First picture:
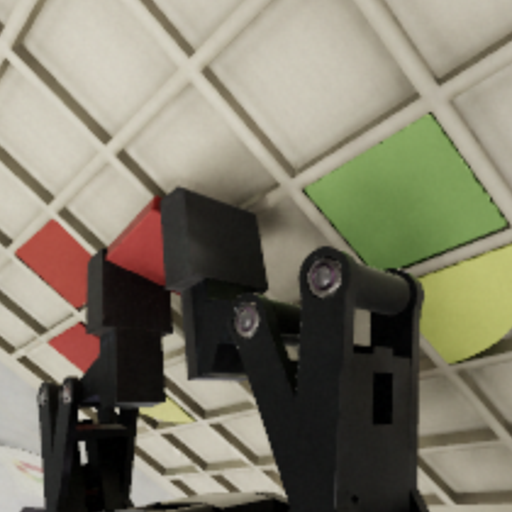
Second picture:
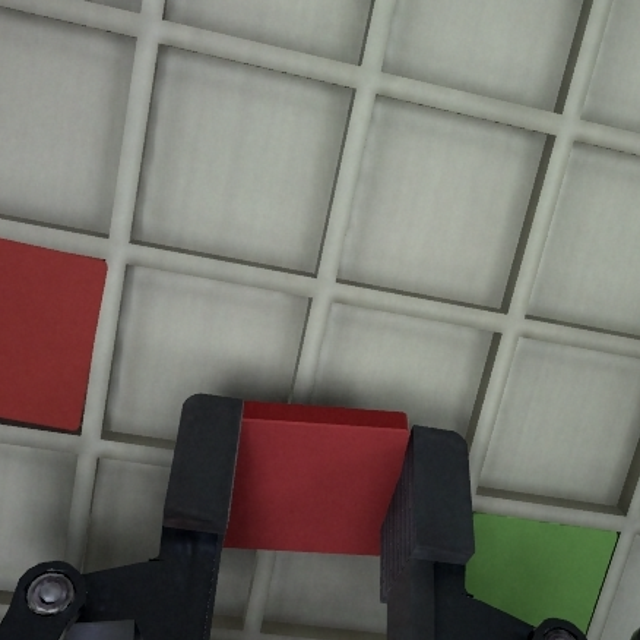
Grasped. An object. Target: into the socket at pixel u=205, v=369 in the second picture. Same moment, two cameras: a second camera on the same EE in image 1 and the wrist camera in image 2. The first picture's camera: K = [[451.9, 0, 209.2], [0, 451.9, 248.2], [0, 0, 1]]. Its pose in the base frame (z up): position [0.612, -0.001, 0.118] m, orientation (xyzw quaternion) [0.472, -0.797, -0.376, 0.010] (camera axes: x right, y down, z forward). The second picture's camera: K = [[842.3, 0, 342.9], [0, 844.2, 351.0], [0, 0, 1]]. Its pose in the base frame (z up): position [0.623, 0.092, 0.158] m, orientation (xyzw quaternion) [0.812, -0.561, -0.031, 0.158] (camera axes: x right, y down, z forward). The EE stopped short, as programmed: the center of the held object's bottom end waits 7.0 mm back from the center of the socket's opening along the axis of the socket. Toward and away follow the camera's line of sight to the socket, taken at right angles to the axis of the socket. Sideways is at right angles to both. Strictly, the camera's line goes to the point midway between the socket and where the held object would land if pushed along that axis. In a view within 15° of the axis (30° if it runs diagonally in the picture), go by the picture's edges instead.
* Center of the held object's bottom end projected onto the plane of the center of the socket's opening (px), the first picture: (190, 230)
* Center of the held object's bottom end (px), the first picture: (179, 248)
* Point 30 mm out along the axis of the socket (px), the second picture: (198, 453)

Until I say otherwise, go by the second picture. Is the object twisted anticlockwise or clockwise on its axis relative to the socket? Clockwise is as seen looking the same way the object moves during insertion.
Anticlockwise

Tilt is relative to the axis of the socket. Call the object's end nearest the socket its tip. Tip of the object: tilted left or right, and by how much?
Right by 6°

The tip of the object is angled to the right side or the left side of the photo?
It is angled to the right side.

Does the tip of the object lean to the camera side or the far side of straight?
It leans to the camera side, by 20°.

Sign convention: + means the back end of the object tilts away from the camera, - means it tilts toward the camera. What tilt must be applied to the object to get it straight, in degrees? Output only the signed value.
-20
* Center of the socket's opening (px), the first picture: (119, 227)
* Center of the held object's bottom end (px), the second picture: (306, 473)
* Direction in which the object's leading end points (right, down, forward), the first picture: [0.09, -0.82, 0.56]
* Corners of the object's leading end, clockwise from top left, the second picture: (219, 399), (408, 412), (382, 537), (214, 528)

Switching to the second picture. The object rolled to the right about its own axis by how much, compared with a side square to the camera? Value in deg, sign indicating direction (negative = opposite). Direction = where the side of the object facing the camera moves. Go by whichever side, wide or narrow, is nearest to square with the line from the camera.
4

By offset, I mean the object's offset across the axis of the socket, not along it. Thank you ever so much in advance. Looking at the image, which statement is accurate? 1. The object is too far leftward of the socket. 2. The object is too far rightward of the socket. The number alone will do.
2

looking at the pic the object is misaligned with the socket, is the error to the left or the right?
to the right
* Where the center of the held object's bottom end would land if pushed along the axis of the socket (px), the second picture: (302, 453)
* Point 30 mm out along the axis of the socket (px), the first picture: (49, 312)

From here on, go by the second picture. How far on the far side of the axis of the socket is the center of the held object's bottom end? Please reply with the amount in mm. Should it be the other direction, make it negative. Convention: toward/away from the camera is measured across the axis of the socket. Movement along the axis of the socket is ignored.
14.6

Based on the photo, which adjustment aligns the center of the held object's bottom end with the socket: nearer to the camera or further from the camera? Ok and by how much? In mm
14.6 mm nearer

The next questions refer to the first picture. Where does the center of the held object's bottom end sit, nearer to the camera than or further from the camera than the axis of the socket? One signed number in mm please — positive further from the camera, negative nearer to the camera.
-13.9

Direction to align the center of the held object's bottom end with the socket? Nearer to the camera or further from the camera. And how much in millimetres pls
13.9 mm further

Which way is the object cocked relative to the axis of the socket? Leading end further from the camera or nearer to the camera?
Nearer
